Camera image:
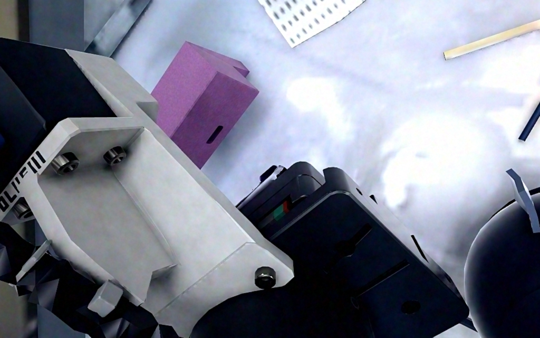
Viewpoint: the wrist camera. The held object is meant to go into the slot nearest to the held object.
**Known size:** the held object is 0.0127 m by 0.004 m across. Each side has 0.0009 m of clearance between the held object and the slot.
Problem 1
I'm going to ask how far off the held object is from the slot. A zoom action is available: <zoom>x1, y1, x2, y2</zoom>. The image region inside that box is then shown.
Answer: <zoom>190, 70, 320, 200</zoom>
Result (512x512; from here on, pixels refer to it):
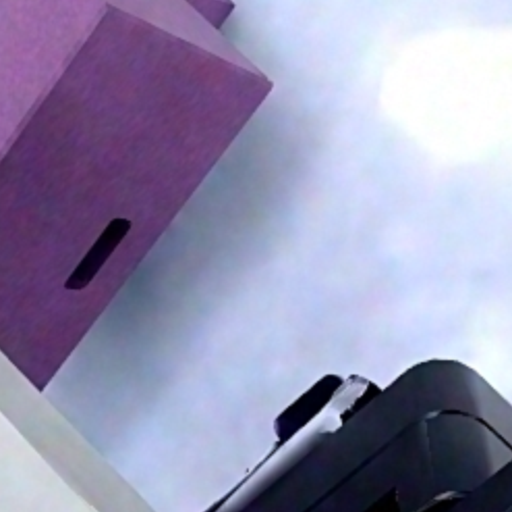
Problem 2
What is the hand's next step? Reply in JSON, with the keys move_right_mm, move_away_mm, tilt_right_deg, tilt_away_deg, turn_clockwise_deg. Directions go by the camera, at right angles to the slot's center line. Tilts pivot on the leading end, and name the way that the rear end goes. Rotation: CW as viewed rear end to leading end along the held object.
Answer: {"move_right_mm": -7.9, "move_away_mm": 8.8, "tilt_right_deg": 9, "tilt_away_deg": -2, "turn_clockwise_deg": -1}
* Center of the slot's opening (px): (98, 254)
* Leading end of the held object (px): (304, 396)
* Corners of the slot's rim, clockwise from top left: (114, 216), (135, 221), (83, 291), (61, 287)
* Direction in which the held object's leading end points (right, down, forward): [-0.54, -0.78, 0.31]
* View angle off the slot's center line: 60.0°
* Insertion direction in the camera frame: [-0.65, -0.67, 0.35]
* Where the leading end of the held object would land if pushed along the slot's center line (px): (115, 198)
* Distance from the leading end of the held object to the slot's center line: 11.8 mm
